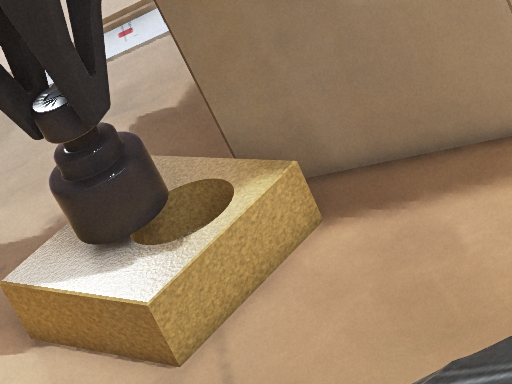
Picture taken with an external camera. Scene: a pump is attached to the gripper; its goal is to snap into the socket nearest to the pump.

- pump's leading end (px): [122, 211]
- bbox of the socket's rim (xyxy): [129, 178, 234, 245]
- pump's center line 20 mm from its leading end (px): [96, 165]
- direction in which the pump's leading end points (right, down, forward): [0.38, 0.78, 0.49]
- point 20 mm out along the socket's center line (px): [157, 162]
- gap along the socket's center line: 6 mm
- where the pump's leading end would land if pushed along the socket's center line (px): [129, 226]
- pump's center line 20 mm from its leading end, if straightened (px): [97, 163]

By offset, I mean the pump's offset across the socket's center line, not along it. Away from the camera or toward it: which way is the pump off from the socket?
away

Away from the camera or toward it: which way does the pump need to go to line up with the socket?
toward

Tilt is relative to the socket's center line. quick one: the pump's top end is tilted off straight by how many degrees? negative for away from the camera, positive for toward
+4°

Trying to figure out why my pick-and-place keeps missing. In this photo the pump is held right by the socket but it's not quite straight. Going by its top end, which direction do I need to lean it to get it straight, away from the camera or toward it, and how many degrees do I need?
Away from the camera, 4°

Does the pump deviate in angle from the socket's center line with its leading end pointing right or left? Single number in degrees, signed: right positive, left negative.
1

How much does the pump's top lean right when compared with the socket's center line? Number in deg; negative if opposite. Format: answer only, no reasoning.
-1
